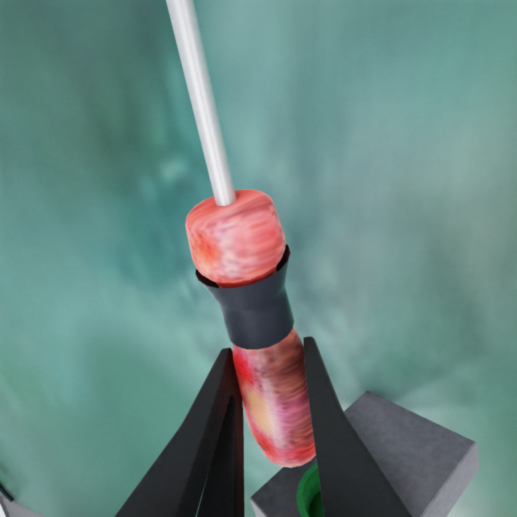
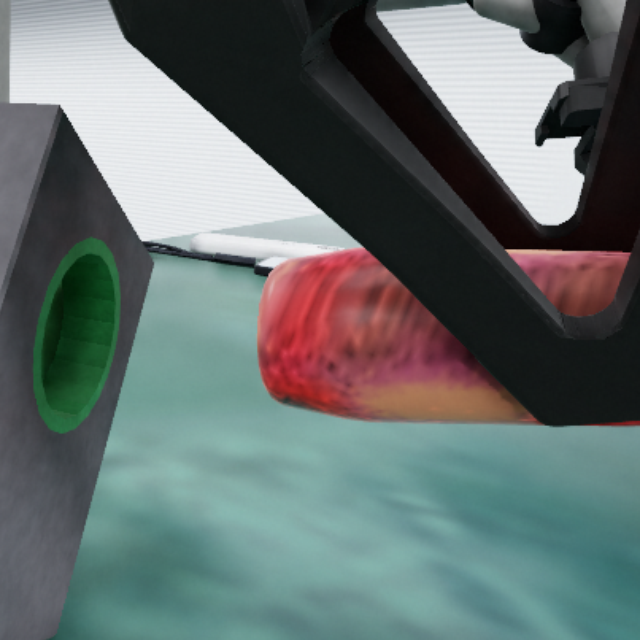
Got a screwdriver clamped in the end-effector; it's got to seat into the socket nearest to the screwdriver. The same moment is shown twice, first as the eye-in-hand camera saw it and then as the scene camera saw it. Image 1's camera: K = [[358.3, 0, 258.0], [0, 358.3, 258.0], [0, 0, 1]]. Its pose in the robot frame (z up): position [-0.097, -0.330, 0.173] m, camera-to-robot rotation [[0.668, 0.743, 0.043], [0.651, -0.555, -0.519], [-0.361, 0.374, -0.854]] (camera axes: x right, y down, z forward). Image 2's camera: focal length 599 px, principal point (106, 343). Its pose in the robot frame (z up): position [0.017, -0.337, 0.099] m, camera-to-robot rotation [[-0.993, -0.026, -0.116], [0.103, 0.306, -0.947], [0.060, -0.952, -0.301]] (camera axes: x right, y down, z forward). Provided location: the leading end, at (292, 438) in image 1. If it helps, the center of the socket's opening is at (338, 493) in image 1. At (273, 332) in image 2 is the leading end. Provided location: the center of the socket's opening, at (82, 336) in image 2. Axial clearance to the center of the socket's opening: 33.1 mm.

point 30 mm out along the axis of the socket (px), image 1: (323, 439)
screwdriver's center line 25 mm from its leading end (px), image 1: (280, 398)
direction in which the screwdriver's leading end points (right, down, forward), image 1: [0.21, 0.85, 0.49]
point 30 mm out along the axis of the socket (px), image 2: (241, 366)
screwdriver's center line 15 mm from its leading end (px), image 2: (361, 334)
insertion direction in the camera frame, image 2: [-0.91, -0.17, 0.37]
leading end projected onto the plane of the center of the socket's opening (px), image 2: (109, 305)
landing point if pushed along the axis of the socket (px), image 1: (309, 496)
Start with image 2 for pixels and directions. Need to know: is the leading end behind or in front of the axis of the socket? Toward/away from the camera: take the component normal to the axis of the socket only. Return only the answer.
behind
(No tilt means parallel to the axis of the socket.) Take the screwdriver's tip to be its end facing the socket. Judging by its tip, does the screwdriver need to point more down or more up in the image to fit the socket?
up
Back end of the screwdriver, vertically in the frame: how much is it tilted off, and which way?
7.9°, up
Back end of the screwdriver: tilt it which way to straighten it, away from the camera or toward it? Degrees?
Away from the camera, 9.6°
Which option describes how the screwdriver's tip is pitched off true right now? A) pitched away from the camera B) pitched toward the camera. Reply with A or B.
A
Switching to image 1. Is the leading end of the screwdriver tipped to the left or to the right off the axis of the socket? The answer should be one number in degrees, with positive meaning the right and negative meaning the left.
-1.4
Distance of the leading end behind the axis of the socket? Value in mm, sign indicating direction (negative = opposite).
2
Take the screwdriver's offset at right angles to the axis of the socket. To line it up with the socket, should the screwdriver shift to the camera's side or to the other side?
the camera's side
